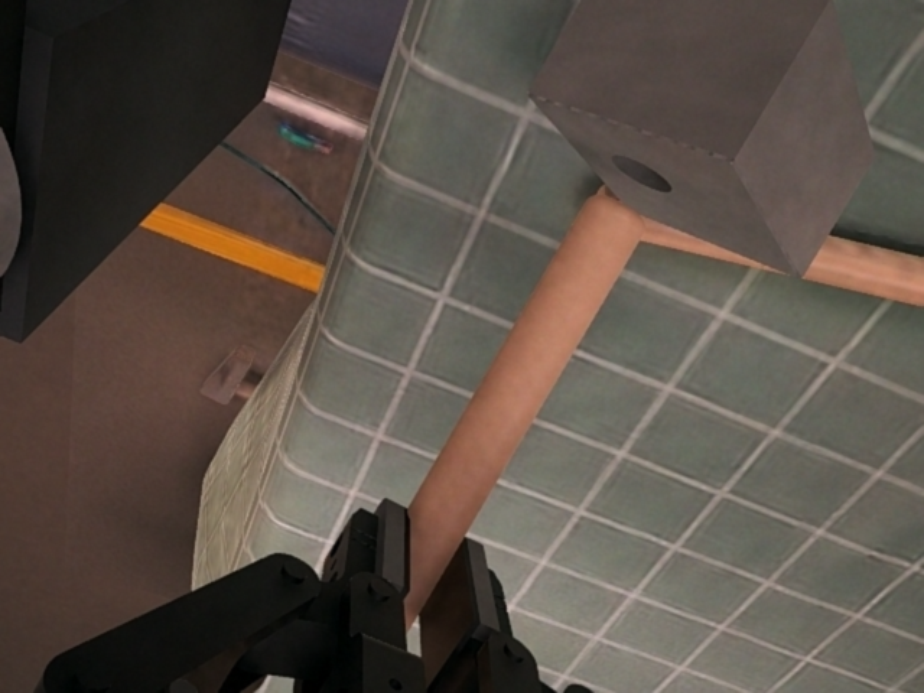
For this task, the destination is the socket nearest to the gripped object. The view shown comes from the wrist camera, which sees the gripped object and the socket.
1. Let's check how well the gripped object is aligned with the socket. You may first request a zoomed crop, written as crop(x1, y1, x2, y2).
crop(440, 90, 800, 450)
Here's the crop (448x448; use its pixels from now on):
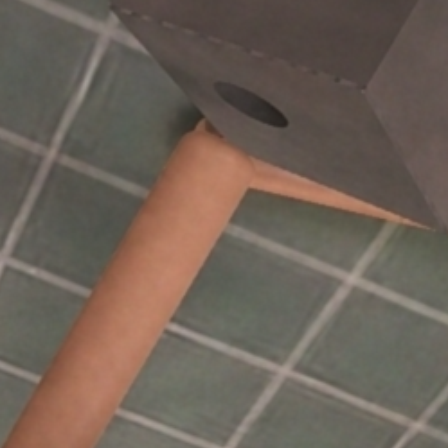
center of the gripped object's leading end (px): (225,144)
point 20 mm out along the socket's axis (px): (198,192)
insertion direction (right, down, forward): [0.51, -0.86, -0.03]
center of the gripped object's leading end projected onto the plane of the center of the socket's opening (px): (254,95)

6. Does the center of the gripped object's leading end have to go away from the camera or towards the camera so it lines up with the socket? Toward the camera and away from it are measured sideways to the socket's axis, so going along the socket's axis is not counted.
away
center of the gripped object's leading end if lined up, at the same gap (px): (222,151)

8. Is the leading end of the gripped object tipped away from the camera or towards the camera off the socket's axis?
towards
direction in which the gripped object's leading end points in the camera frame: [0.49, -0.86, -0.11]
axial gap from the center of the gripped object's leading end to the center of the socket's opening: 0.0106 m
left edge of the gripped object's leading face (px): (192,125)
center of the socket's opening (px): (250,104)
